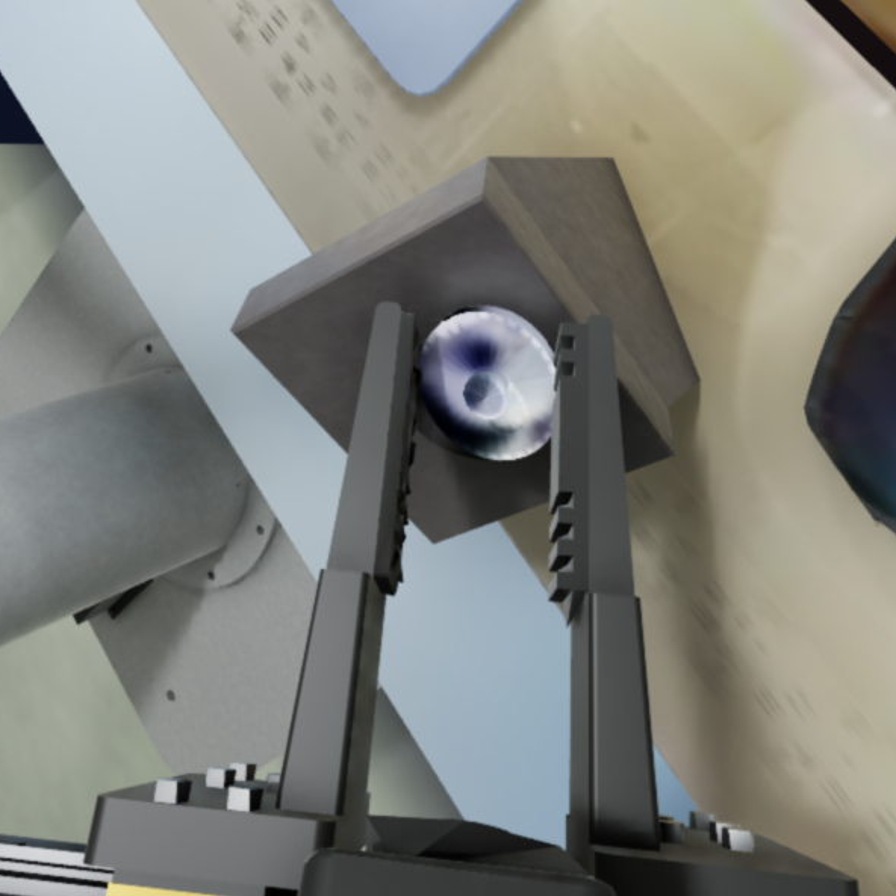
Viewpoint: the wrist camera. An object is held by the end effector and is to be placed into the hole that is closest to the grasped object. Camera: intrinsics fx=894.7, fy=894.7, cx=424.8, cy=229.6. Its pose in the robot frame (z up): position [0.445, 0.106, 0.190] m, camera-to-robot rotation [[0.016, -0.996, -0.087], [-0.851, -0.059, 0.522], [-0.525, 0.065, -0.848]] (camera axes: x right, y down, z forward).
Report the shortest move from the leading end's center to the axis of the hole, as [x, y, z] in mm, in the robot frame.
[-9.5, 5.9, -2.6]

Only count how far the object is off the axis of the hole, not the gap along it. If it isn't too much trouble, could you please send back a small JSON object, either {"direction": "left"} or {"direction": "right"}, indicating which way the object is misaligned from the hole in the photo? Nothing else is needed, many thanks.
{"direction": "right"}

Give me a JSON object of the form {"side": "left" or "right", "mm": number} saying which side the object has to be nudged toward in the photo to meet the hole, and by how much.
{"side": "left", "mm": 3.3}

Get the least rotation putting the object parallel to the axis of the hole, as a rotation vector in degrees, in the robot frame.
[-1, -22, -11]

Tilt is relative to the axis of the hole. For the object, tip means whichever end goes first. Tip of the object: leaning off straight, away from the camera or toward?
Away

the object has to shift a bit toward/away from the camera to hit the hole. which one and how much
away, 10.9 mm

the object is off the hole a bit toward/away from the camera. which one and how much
toward, 10.9 mm

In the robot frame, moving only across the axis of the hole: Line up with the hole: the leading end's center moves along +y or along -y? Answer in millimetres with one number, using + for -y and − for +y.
-5.9

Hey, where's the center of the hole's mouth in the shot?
(471, 401)

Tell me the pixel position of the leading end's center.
(493, 374)

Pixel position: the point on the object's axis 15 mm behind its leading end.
(490, 403)

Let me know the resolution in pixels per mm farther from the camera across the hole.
4.2

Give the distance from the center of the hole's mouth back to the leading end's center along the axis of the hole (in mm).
4.8 mm

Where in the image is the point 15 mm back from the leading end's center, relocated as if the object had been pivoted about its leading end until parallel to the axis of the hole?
(488, 440)
